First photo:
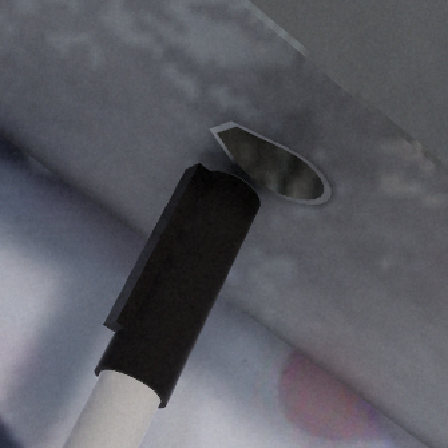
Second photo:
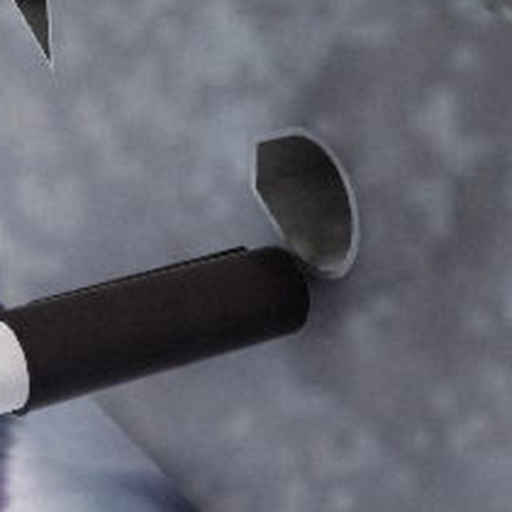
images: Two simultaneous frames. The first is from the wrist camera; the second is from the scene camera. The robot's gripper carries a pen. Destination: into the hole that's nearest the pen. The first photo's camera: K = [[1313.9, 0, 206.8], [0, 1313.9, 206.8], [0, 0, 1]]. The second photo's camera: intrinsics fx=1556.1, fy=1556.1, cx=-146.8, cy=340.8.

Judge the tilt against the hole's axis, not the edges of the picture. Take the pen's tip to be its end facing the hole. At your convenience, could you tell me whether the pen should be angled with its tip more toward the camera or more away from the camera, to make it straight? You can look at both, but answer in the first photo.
Toward
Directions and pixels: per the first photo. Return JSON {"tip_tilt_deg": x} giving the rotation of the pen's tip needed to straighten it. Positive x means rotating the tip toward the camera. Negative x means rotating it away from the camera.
{"tip_tilt_deg": 4.9}
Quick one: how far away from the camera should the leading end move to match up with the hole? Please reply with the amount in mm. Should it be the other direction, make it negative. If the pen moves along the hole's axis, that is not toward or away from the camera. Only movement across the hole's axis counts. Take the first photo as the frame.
-9.5
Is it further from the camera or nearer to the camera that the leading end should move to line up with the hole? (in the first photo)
nearer
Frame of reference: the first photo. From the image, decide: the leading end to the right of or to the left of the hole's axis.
left
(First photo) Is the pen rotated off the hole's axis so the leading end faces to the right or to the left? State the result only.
left
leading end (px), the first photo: (226, 183)
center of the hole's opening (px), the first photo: (271, 165)
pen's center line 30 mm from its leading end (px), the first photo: (137, 358)
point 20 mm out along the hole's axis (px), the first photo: (204, 283)
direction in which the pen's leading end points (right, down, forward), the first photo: [0.41, -0.81, 0.43]
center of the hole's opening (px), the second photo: (302, 198)
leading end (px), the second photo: (280, 283)
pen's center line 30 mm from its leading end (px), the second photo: (37, 350)
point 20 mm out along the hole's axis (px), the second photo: (136, 255)
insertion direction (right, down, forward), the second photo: [0.92, -0.31, 0.24]
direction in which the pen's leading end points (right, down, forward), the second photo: [0.92, -0.24, 0.31]
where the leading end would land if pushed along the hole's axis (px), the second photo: (296, 278)
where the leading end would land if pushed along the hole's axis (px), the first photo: (232, 172)
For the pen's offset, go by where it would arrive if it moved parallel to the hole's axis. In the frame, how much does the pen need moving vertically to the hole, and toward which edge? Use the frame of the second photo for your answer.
7.9 mm, toward the top edge
